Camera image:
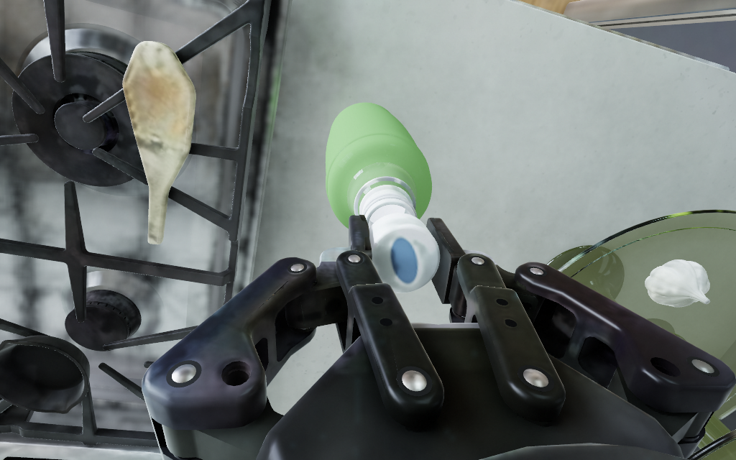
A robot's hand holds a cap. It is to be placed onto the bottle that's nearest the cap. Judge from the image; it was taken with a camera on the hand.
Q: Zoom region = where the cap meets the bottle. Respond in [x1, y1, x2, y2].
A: [320, 190, 430, 300]
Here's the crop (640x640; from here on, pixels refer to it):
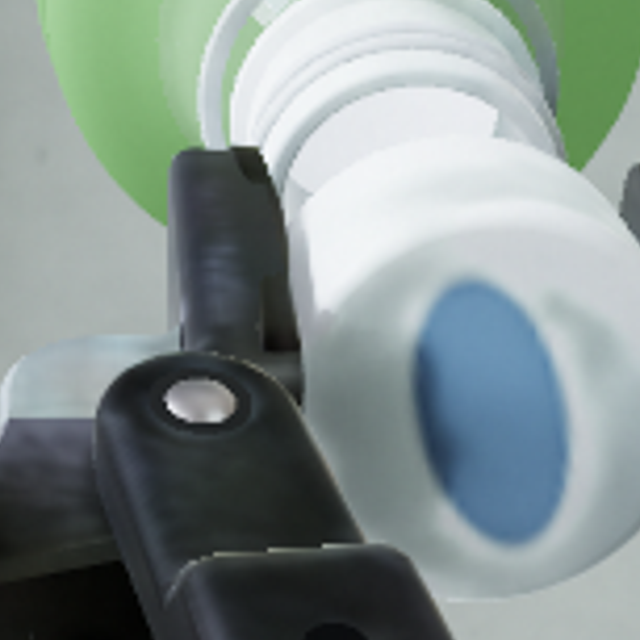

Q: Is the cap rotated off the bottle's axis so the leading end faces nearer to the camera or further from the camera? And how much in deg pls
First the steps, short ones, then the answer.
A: Leading end at (450, 326)
10 mm back along its center line: (474, 376)
If it were straight, that would be at (471, 392)
The difference has a component of 13.7 px nearer to the camera
At about 12.11 px/mm, that's 13.7 / 12.11 = 1.1 mm
Its rear end leans asin(1.1 / 10) = 6° that way, so its leading end points further from the camera
Final answer: further, 6 degrees

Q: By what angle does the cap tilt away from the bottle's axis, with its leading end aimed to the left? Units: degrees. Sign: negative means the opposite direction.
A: 3

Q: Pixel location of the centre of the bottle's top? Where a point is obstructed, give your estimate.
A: (413, 210)

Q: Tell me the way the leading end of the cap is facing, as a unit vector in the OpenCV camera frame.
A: [-0.10, -0.32, 0.94]

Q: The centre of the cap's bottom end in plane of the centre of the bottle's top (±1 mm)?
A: no

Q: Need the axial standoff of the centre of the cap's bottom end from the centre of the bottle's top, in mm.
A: 20.9 mm

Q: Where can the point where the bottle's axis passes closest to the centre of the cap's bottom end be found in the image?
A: (450, 327)

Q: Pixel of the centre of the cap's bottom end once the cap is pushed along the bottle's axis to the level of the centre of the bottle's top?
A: (413, 208)
